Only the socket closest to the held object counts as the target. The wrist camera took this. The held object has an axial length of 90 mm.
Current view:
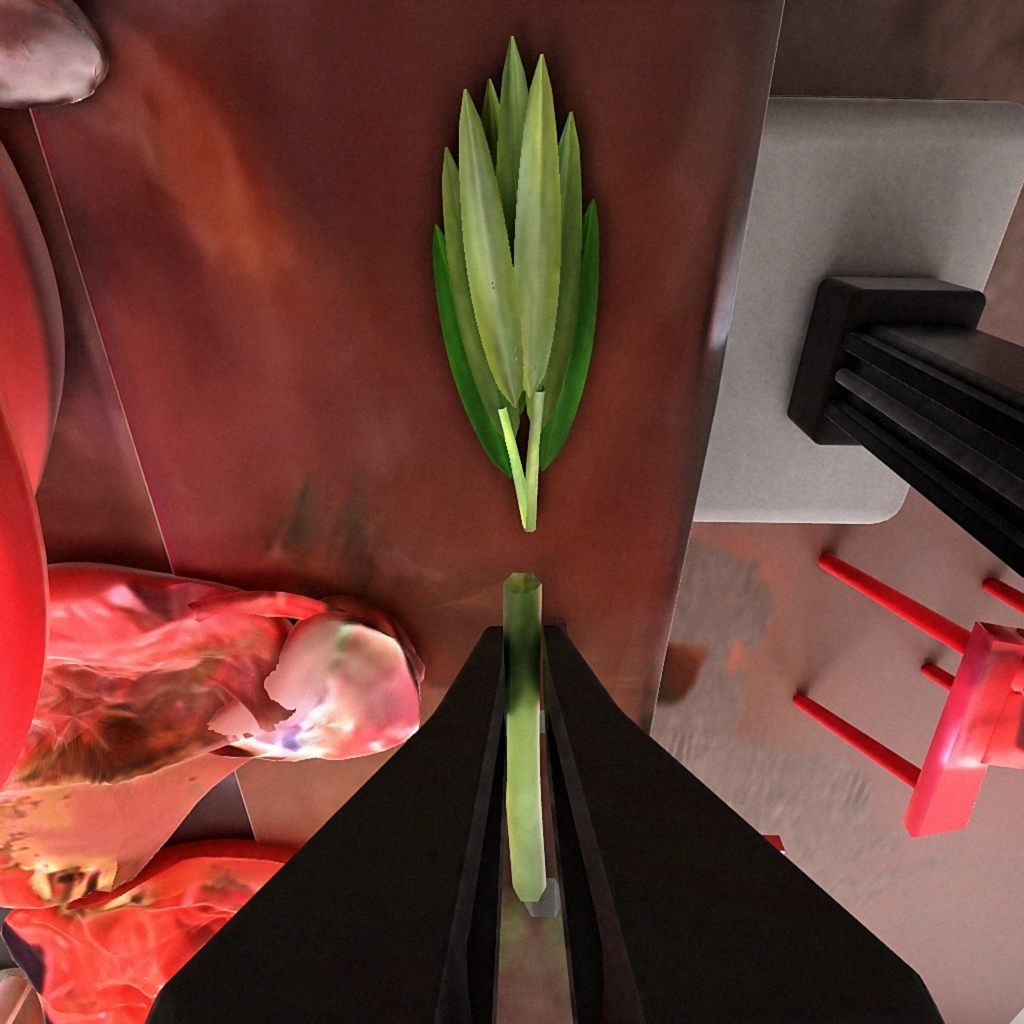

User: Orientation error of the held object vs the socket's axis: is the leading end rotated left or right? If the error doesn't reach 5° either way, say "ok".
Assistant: ok
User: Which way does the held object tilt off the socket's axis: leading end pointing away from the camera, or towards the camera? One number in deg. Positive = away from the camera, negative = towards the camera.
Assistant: 1
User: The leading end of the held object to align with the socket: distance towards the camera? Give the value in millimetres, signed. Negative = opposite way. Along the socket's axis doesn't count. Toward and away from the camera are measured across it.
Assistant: -1.6
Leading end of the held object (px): [529, 886]
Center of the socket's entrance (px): [543, 897]
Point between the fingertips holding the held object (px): [523, 650]
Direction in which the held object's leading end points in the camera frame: [0.03, 0.86, 0.51]
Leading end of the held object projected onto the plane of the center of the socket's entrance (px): [530, 904]
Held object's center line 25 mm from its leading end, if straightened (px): [527, 821]
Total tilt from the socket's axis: 1°
